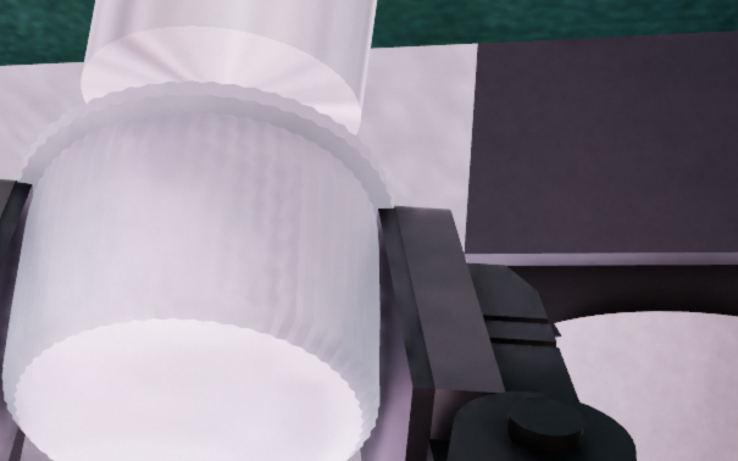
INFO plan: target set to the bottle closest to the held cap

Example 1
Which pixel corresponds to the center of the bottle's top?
[219, 106]
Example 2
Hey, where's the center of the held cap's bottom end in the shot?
[205, 206]
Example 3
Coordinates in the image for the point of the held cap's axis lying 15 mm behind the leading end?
[193, 345]
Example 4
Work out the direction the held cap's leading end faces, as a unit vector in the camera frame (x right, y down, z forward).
[0.07, -0.72, 0.69]
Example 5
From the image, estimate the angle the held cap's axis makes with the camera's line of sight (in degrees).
52.5
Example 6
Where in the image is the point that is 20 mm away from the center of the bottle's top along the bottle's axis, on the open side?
[188, 307]
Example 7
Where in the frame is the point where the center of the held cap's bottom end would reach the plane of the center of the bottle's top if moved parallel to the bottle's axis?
[217, 130]
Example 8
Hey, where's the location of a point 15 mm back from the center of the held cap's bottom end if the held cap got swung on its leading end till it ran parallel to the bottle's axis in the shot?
[181, 360]
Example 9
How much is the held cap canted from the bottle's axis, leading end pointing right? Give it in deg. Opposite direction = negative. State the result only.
-3.4
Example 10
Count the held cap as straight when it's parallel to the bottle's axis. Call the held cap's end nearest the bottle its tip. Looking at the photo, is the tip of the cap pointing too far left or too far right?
It's pointing too far left.
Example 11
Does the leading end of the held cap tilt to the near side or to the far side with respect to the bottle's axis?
far side
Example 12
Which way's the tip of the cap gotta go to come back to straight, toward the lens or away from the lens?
Toward
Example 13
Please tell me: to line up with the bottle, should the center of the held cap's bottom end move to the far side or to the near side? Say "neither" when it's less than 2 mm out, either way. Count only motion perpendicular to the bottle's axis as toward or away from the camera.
near side
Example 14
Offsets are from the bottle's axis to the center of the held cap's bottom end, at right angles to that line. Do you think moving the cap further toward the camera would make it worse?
No
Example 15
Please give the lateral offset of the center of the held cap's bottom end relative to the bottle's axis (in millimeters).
4.6
